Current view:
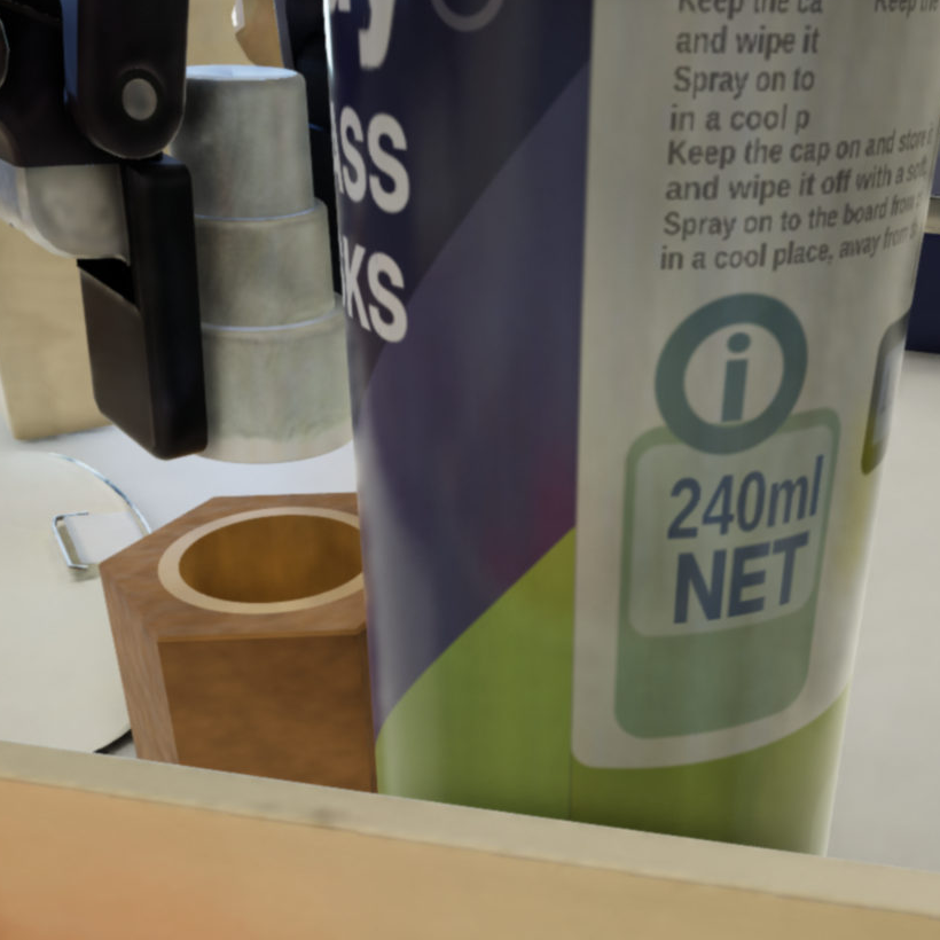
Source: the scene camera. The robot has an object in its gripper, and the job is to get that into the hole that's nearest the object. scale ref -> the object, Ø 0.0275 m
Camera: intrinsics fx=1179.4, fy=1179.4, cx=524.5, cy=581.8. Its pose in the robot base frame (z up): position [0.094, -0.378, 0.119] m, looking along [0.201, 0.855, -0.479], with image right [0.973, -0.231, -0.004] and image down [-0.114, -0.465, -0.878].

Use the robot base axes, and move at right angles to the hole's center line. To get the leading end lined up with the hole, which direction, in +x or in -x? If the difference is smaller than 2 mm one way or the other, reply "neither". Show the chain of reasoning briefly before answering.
Move right ≈ -0.4 mm, along [1.00, 0.00, 0.00]
Move away from the camera ≈ 0.3 mm, along [0.00, 1.00, 0.00]
x: -0.4 × 1.0 + 0.3 × 0.0 = -0.4 mm
Answer: neither

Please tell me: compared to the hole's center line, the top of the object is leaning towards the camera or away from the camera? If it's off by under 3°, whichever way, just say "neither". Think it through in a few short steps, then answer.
If it were straight, the object would be seen about 69° from end-on
It's seen about 68° from end-on
Its top leans 69 - 68 = 1° towards the camera, so its leading end points away from the camera
Answer: neither

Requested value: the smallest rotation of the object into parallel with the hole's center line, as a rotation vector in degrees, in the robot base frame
[-1, -2, 0]

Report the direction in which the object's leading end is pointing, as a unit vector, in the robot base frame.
[-0.04, 0.02, -1.00]

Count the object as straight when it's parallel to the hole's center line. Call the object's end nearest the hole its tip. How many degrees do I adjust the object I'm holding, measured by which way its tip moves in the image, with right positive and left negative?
2°

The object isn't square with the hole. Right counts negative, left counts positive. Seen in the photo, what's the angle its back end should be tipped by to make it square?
2°

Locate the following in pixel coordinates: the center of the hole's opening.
[277, 555]

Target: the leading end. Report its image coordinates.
[265, 426]

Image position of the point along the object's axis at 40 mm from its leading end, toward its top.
[244, 131]

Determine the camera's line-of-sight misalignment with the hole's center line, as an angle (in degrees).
63°

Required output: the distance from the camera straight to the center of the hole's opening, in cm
18.3 cm

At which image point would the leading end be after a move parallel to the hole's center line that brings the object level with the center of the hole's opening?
[280, 556]
